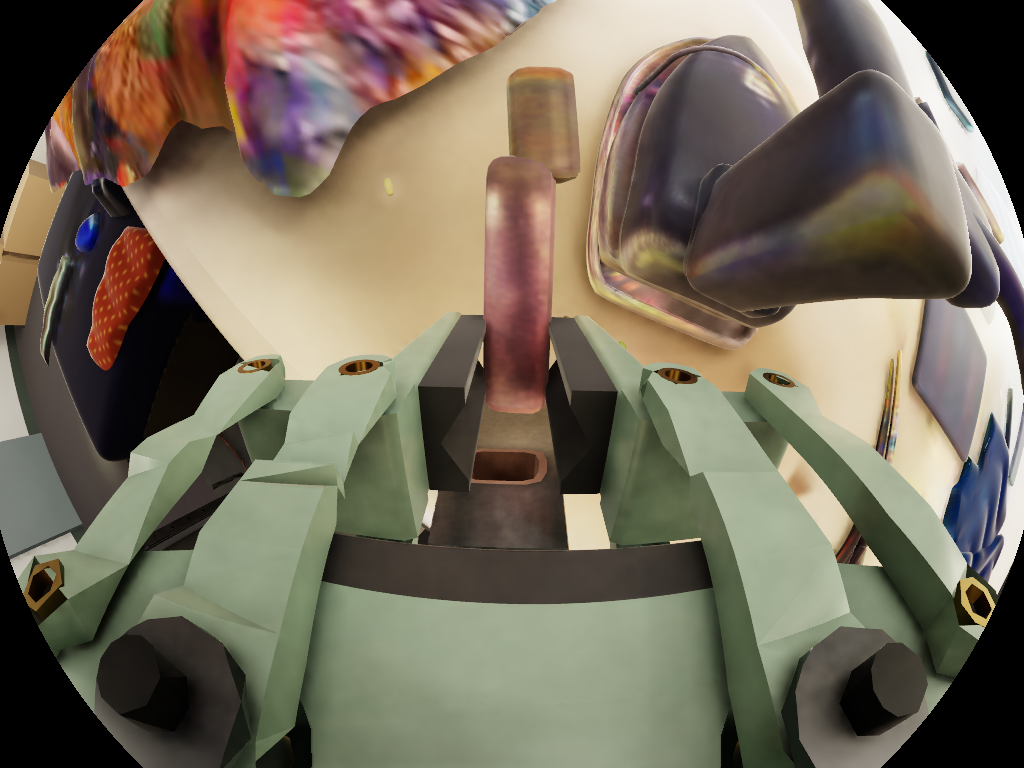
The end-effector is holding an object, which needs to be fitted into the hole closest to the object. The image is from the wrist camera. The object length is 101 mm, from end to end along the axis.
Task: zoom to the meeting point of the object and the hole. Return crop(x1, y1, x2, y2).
crop(290, 140, 680, 530)
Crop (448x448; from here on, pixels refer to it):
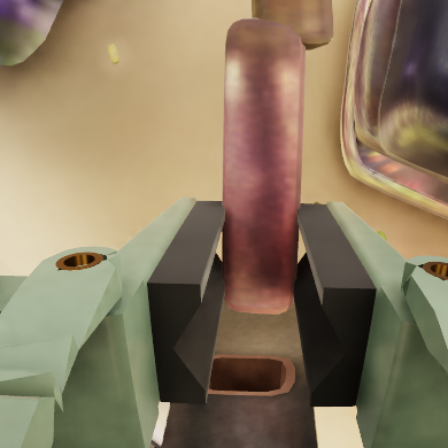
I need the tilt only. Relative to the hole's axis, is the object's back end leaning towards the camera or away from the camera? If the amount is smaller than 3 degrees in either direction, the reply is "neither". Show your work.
If it were straight, the object would be seen about 53° from end-on
It's seen about 67° from end-on
Its back end leans 67 - 53 = 14° away from the camera, so its leading end points towards the camera
So: Away
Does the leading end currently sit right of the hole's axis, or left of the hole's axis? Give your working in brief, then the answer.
Leading end at (260, 311), hole at (243, 374)
Gap along the axis ≈ 10.2 mm
Pushed straight in, it lands at (259, 341)
Its miss has a component of 15.7 px right
Scale that way ≈ 3.86 px/mm
Offset = 15.7 / 3.86 = 4.1 mm
So: Right
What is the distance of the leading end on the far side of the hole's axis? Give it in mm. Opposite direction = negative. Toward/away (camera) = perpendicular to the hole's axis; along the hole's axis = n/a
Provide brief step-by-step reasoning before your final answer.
Leading end at (260, 311), hole at (243, 374)
Gap along the axis ≈ 10.2 mm
Pushed straight in, it lands at (259, 341)
Its miss has a component of 32.5 px away from the camera
Scale that way ≈ 2.61 px/mm
Offset = 32.5 / 2.61 = 12.5 mm
So: 12.5
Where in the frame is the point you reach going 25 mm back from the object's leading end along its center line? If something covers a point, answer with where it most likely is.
(262, 214)
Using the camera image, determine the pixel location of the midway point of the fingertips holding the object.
(260, 245)
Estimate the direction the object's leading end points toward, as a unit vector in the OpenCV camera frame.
[-0.01, 0.95, 0.32]
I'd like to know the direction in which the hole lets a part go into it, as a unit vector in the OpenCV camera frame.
[-0.02, 0.84, 0.54]
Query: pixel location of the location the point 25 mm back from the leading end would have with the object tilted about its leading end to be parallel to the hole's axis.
(263, 222)
